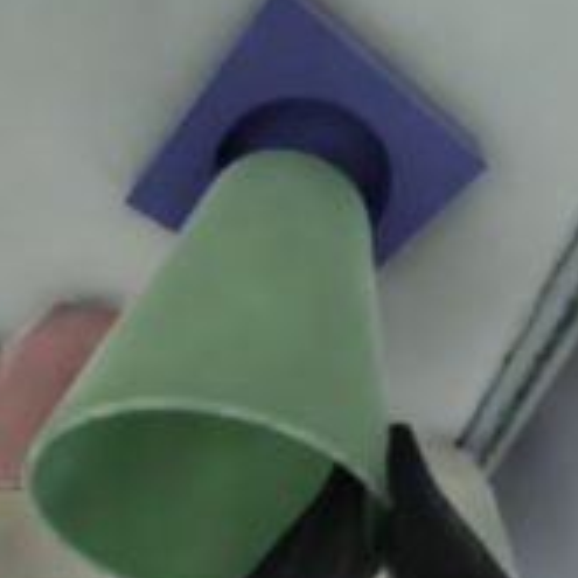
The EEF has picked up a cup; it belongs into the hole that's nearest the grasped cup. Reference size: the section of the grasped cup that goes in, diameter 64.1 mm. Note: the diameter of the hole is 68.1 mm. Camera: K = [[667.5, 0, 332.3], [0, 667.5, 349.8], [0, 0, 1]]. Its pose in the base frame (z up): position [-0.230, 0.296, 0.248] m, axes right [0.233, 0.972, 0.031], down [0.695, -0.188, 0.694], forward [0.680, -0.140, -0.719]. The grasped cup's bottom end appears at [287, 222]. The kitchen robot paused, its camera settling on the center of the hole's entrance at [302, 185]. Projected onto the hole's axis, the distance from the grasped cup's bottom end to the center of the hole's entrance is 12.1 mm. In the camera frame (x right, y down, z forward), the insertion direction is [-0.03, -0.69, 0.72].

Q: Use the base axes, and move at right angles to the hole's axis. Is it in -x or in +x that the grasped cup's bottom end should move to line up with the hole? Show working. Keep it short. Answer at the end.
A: Move right ≈ 5.0 mm, along [0.29, 0.96, 0.00]
Move away from the camera ≈ -8.6 mm, along [0.96, -0.29, 0.00]
x: 5.0 × 0.29 + -8.6 × 0.96 = -6.8 mm
So: -x

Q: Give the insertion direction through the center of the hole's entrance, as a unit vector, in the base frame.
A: [0.00, 0.00, -1.00]

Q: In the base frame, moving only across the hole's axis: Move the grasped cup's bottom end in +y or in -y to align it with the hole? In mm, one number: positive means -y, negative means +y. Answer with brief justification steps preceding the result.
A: Move right ≈ 5.0 mm, along [0.29, 0.96, 0.00]
Move away from the camera ≈ -8.6 mm, along [0.96, -0.29, 0.00]
y: 5.0 × 0.96 + -8.6 × -0.29 = 7.3 mm
So: -7.3

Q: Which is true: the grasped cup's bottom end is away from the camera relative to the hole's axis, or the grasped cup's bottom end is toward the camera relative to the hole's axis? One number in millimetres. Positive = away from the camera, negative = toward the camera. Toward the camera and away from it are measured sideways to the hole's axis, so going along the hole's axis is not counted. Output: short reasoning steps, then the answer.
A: Leading end at [287, 222], hole at [302, 185]
Gap along the axis ≈ 12.1 mm
Pushed straight in, it lands at [288, 205]
Its miss has a component of 19.8 px away from the camera
Scale that way ≈ 2.3 px/mm
Offset = 19.8 / 2.3 = 8.6 mm
So: +8.6

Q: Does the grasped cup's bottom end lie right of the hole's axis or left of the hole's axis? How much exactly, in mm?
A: Left, 5.0 mm

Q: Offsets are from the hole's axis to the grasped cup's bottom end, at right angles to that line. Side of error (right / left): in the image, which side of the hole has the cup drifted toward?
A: Left

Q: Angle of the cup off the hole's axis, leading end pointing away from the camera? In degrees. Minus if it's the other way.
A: 0

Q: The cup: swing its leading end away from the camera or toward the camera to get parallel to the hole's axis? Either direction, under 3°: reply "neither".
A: neither

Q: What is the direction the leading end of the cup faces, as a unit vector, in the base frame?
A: [0.03, 0.13, -0.99]

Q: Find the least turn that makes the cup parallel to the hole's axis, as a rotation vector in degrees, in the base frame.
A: [-7, 2, 0]

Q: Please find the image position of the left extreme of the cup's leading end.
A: [208, 214]

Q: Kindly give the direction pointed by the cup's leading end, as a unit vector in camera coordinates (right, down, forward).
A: [0.10, -0.69, 0.72]

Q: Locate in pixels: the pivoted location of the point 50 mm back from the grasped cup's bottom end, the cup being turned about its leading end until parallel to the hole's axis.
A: [285, 309]
